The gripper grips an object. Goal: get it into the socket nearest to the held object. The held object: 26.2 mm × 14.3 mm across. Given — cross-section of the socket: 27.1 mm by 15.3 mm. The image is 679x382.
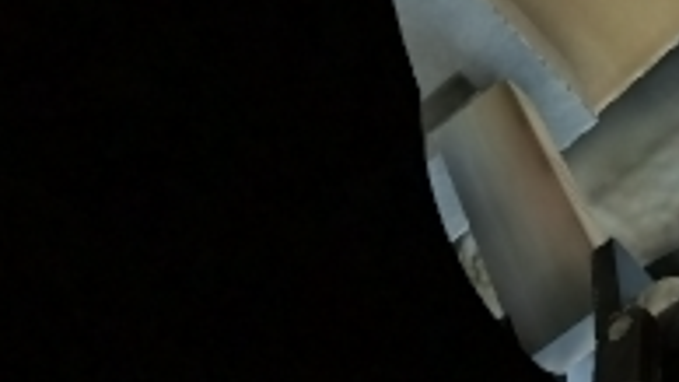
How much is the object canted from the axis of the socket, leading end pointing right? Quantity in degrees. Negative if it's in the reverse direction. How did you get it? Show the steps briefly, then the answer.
Leading end at (482, 116)
50 mm back along its center line: (544, 251)
If it were straight, that would be at (493, 201)
The difference has a component of 50.2 px right
At about 4.26 px/mm, that's 50.2 / 4.26 = 11.8 mm
Its back end leans asin(11.8 / 50) = 14° that way, so its leading end points left
Answer: -14
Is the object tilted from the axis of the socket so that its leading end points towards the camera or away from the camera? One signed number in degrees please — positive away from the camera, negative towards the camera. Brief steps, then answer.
Leading end at (482, 116)
50 mm back along its center line: (544, 251)
If it were straight, that would be at (493, 201)
The difference has a component of 64.5 px away from the camera
At about 3.73 px/mm, that's 64.5 / 3.73 = 17.3 mm
Its back end leans asin(17.3 / 50) = 20° that way, so its leading end points towards the camera
Answer: -20
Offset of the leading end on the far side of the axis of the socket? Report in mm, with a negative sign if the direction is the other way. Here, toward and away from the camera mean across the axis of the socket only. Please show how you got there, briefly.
Leading end at (482, 116), socket at (441, 118)
Gap along the axis ≈ 4.2 mm
Pushed straight in, it lands at (482, 110)
Its miss has a component of 4.8 px towards the camera
Scale that way ≈ 3.23 px/mm
Offset = 4.8 / 3.23 = 1.5 mm
Answer: -1.5
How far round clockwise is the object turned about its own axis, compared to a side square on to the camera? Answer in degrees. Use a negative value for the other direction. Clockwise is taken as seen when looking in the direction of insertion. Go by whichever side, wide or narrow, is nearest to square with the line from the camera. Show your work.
Across its leading end, its midline runs from (447, 144) to (518, 88)
Square to the camera, that would run from (439, 136) to (524, 97)
So it's rolled about 19° counterclockwise
Answer: -19
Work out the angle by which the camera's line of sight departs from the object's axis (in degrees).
46
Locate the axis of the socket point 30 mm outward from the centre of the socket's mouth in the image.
(441, 164)
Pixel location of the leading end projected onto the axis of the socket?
(441, 124)
